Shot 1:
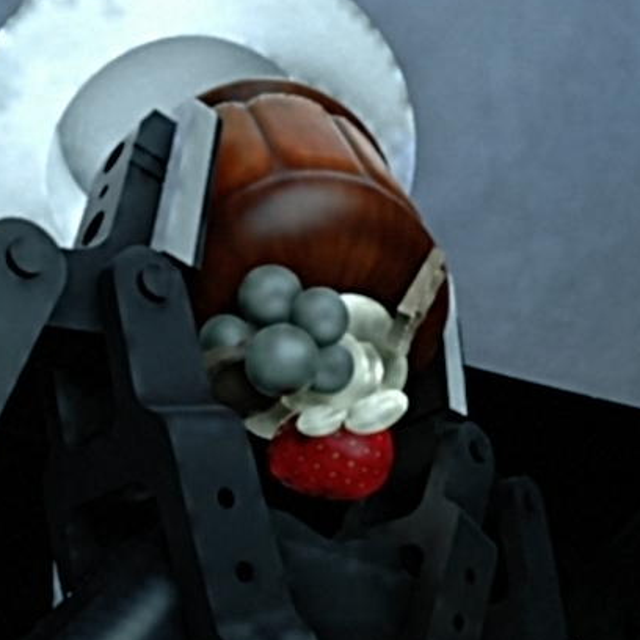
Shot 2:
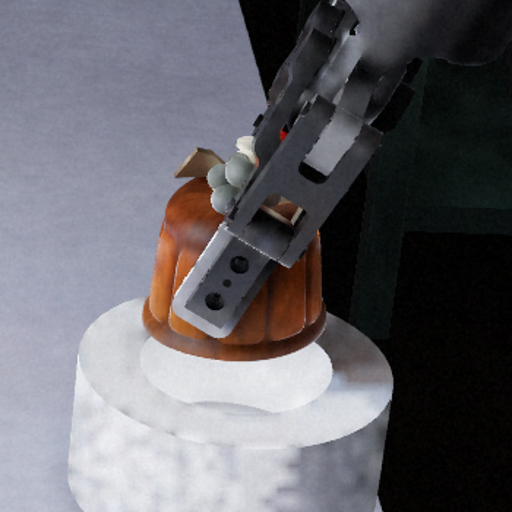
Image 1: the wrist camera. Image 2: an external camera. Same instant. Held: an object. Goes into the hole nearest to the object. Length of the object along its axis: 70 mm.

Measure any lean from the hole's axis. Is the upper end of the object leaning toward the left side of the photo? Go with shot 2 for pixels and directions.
Yes
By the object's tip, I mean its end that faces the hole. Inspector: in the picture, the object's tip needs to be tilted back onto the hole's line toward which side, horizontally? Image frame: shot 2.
Left
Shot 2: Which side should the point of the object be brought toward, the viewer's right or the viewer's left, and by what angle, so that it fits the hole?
The viewer's left, 4°
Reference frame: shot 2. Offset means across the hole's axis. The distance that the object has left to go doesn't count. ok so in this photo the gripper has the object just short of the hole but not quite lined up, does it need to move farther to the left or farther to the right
farther to the right
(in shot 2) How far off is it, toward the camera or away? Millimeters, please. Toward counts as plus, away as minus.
-15.3 mm
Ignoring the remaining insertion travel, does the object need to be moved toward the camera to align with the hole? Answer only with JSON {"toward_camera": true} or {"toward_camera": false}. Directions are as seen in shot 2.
{"toward_camera": true}
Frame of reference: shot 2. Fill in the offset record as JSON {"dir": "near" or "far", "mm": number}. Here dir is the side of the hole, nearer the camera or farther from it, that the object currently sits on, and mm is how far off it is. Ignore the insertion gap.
{"dir": "far", "mm": 15.3}
